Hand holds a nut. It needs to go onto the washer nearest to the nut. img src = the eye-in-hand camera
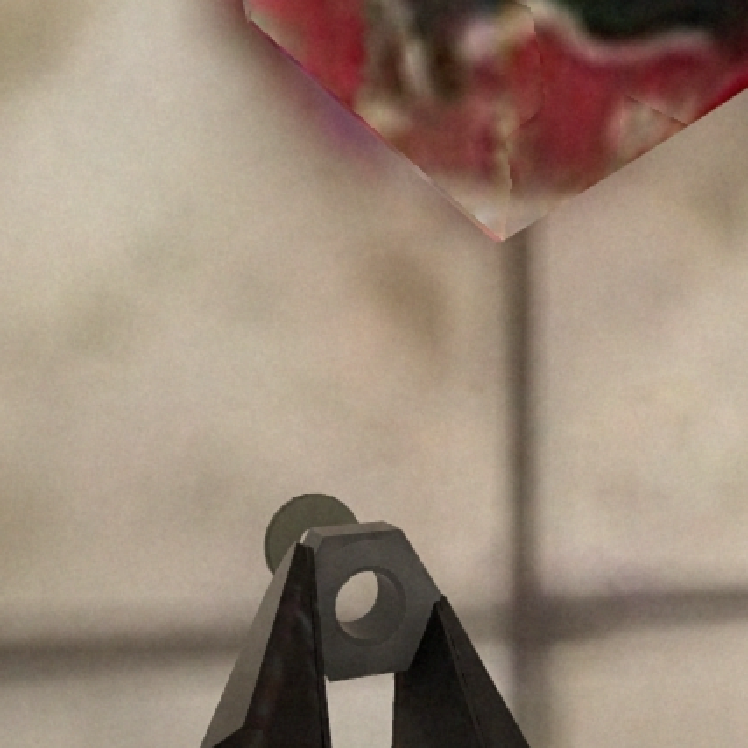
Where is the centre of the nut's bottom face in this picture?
(347, 589)
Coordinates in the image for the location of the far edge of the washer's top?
(361, 558)
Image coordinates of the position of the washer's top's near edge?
(268, 530)
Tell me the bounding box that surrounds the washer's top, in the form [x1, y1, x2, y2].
[266, 493, 363, 597]
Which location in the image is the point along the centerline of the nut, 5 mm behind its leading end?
(360, 599)
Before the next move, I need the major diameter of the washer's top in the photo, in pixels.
104
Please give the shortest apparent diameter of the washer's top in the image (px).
96
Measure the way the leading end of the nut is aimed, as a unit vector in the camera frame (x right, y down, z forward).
[-0.30, 0.05, 0.95]
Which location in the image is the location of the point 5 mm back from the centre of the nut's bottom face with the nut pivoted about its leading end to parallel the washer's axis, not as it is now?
(362, 595)
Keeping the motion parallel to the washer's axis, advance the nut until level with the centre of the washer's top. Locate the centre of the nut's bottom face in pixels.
(274, 562)
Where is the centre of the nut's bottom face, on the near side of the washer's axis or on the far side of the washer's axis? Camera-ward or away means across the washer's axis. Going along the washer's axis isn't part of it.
Near side
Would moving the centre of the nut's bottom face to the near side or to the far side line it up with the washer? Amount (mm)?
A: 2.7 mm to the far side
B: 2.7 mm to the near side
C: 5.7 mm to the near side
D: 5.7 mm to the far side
D
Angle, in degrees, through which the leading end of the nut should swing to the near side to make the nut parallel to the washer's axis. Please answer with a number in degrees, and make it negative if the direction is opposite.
2
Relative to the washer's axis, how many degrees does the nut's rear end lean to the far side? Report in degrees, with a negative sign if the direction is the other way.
-2
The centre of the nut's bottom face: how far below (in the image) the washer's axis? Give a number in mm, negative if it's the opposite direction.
4.4
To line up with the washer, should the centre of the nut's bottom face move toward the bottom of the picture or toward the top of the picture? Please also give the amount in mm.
4.4 mm up
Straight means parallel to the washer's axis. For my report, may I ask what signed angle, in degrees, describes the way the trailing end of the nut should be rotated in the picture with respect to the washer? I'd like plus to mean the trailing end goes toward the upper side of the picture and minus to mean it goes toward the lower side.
+6°
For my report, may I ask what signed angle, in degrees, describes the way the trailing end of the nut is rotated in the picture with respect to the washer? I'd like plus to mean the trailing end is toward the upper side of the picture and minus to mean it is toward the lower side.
-6°
